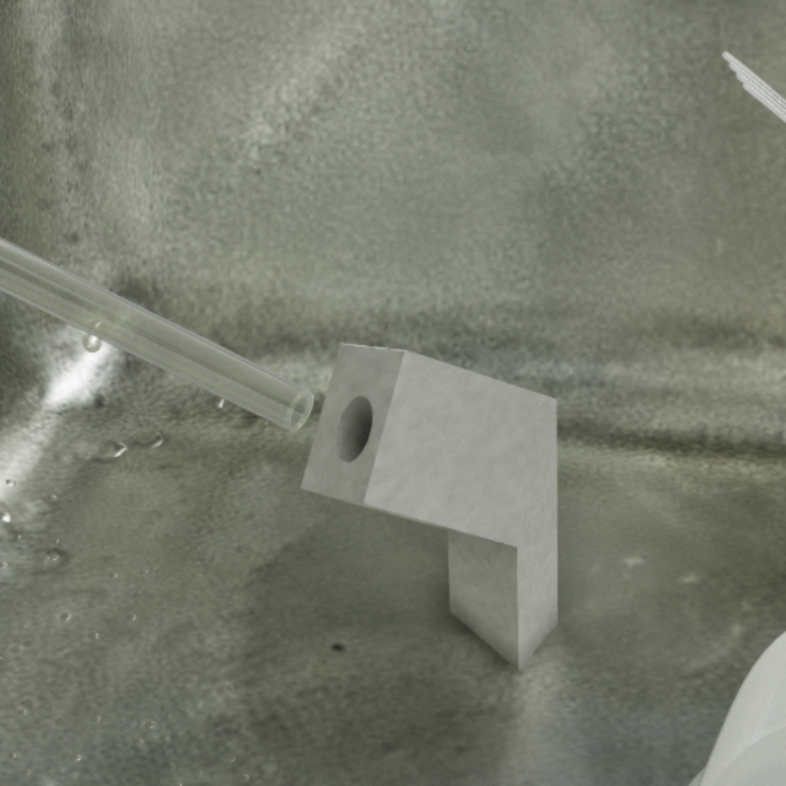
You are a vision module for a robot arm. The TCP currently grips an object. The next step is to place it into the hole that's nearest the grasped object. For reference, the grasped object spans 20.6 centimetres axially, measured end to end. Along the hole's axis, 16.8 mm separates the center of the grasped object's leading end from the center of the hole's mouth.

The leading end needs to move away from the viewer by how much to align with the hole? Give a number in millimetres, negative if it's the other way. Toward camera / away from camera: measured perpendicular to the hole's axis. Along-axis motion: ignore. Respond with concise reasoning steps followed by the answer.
Leading end at [301, 411], hole at [354, 429]
Gap along the axis ≈ 16.8 mm
Pushed straight in, it lands at [364, 430]
Its miss has a component of 10.6 px toward the viewer
Scale that way ≈ 2.12 px/mm
Offset = 10.6 / 2.12 = 5.0 mm
So: 5.0
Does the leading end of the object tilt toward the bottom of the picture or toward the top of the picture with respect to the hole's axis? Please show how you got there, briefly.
Leading end at [301, 411]
50 mm back along its center line: [107, 316]
If it were straight, that would be at [99, 350]
The difference has a component of 34.7 px toward the top of the picture
At about 4.73 px/mm, that's 34.7 / 4.73 = 7.3 mm
Its rear end leans asin(7.3 / 50) = 8° that way, so its leading end points toward the bottom of the picture
So: down
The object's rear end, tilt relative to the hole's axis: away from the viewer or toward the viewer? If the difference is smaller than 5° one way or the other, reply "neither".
neither
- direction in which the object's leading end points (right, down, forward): [0.80, 0.40, 0.44]
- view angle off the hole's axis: 62°
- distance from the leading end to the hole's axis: 5.0 mm
